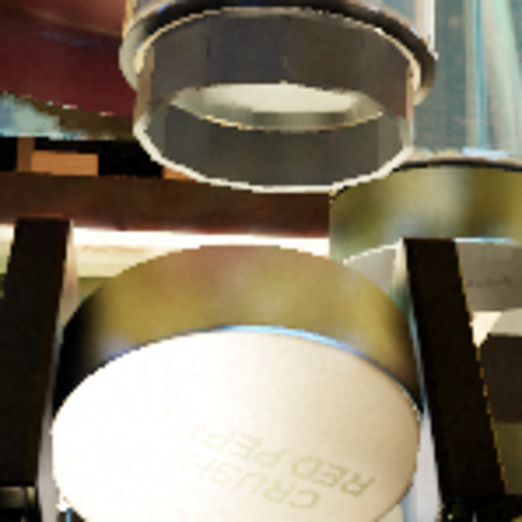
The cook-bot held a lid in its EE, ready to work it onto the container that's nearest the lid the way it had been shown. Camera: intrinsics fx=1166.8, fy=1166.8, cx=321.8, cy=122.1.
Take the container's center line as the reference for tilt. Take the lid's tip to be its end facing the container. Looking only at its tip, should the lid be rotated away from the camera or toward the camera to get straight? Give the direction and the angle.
Toward the camera, 28°

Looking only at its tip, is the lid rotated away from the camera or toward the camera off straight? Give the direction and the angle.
Away from the camera, 28°

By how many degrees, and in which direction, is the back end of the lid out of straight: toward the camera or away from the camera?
28°, toward the camera

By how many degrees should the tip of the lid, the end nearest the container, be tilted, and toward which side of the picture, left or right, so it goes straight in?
3° to the right

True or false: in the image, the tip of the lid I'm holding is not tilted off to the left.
False

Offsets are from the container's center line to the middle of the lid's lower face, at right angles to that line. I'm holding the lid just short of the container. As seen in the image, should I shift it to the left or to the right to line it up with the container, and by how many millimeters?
To the right, 3.1 mm

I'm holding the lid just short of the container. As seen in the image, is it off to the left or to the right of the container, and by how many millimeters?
To the left, 3.1 mm

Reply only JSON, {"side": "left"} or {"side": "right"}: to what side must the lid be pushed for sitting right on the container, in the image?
{"side": "right"}
